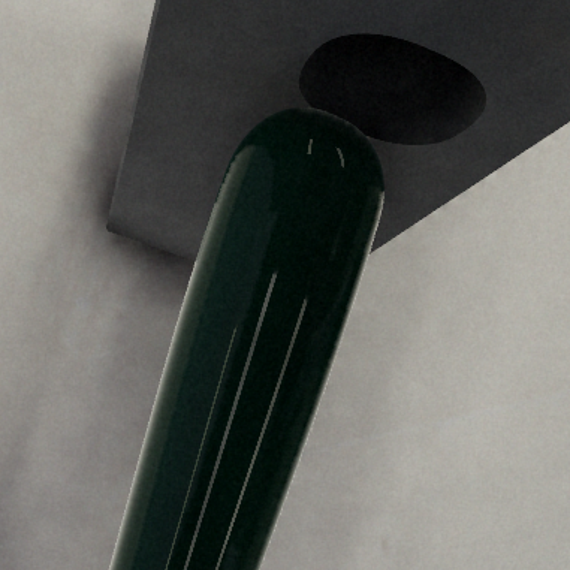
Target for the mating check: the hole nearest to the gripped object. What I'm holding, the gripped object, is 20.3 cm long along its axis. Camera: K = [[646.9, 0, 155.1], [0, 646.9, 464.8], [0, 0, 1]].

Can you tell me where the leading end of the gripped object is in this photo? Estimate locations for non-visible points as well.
[325, 120]
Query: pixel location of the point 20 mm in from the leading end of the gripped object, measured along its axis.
[261, 320]
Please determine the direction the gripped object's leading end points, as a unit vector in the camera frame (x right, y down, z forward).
[0.30, -0.95, -0.02]
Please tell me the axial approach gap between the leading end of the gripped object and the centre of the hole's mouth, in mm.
2.7
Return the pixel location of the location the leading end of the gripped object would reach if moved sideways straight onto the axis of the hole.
[381, 122]
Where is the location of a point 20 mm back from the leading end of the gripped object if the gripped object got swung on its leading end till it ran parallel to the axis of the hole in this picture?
[270, 319]
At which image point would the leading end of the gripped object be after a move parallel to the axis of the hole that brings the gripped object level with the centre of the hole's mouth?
[332, 94]
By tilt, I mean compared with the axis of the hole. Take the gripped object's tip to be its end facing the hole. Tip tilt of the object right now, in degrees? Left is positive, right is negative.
-3°
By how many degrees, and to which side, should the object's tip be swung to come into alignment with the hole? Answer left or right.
3 degrees, left
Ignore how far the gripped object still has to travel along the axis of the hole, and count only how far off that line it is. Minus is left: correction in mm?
5.1 mm
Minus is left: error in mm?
-5.1 mm
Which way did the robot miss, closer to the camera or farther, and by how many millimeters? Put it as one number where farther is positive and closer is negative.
+1.2 mm
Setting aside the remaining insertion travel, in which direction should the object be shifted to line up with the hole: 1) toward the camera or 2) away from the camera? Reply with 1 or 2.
1
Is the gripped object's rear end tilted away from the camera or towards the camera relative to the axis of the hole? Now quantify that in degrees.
3 degrees away
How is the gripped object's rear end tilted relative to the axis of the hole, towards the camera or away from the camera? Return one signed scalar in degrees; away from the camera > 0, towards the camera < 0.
3
